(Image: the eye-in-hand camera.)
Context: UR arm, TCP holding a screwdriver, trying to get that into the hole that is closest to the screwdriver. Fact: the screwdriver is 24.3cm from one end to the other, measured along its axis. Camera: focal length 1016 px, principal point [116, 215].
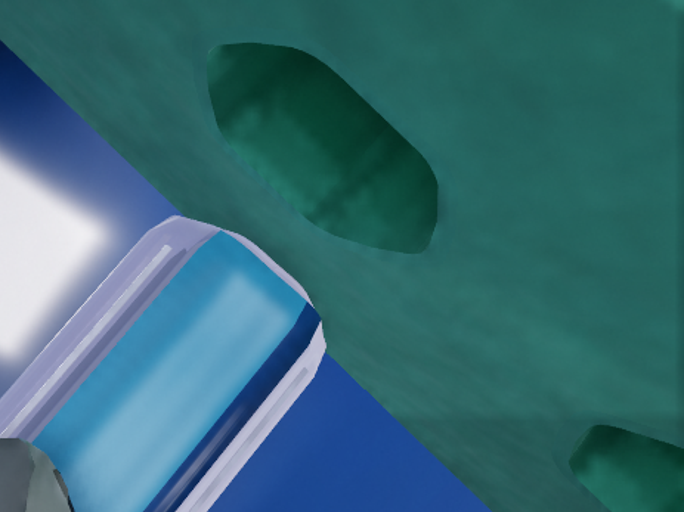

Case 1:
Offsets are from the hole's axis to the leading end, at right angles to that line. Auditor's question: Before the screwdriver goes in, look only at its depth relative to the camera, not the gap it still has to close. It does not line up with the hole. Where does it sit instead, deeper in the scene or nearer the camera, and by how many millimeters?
Deeper in the scene, 11 mm
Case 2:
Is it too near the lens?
No
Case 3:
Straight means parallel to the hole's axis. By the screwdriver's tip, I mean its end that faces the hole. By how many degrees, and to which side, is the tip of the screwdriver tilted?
2° to the left
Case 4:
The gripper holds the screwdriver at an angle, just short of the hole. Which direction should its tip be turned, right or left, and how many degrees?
Right, 2 degrees
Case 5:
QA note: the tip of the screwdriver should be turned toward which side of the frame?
Right
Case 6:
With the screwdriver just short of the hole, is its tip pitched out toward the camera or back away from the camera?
Out toward the camera
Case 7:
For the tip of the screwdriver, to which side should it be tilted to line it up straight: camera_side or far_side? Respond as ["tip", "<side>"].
["tip", "far_side"]
